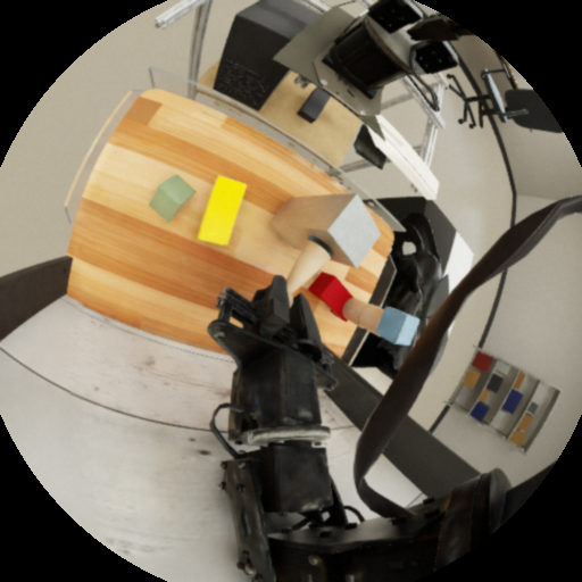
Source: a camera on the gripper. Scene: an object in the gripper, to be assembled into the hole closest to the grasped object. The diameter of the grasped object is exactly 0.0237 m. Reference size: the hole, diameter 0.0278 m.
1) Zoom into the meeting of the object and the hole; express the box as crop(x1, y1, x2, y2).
crop(280, 180, 400, 300)
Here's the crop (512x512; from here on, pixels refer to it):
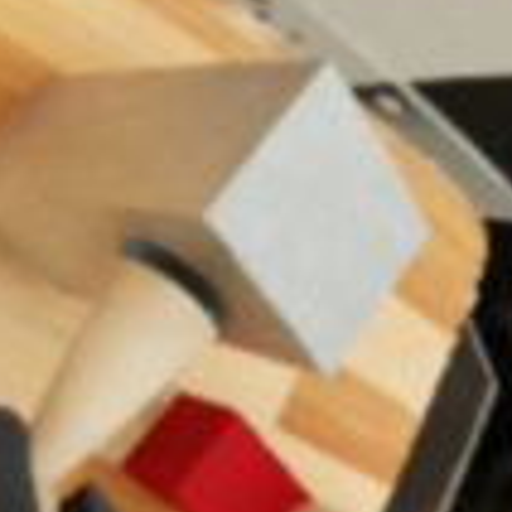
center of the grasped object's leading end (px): (166, 298)
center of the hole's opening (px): (176, 284)
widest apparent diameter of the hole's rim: 143 px
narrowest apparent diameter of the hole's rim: 42 px
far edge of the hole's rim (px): (164, 299)
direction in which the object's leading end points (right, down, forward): [0.61, -0.79, 0.05]
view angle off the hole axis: 72.6°
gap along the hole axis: 4 mm
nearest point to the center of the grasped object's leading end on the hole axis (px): (163, 300)
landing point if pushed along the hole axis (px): (179, 281)
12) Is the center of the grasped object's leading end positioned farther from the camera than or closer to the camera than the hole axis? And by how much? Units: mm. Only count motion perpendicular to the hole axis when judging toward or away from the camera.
Can't tell exactly from this view: somewhere between 10 mm closer and 3 mm farther. I'd look again from closer, or from another side.
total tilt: 0.9°
